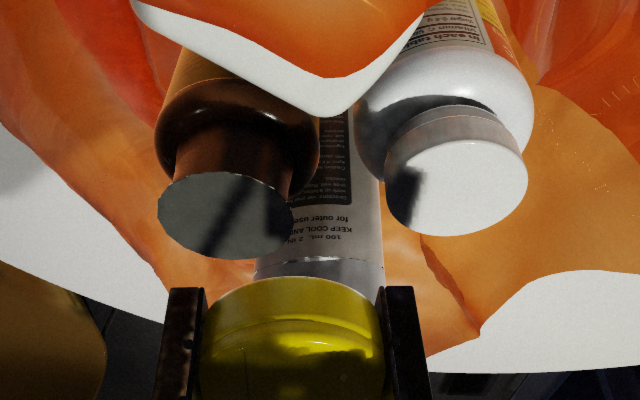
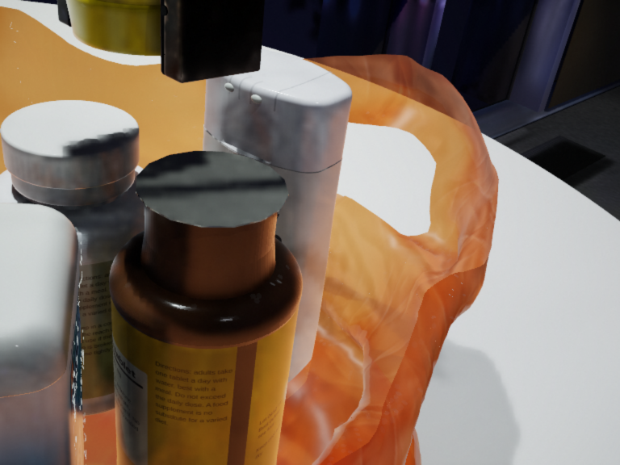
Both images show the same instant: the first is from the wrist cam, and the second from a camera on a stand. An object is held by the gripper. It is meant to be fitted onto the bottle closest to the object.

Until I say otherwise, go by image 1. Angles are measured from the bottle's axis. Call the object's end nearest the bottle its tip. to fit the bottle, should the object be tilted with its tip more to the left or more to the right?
right
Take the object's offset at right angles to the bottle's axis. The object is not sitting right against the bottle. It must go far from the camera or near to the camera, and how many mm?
Far from the camera, by 3.8 mm.
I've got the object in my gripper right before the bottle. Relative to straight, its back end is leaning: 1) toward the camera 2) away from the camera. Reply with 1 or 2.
1
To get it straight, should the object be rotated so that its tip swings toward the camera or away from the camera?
Toward the camera
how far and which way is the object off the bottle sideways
19.0 mm right
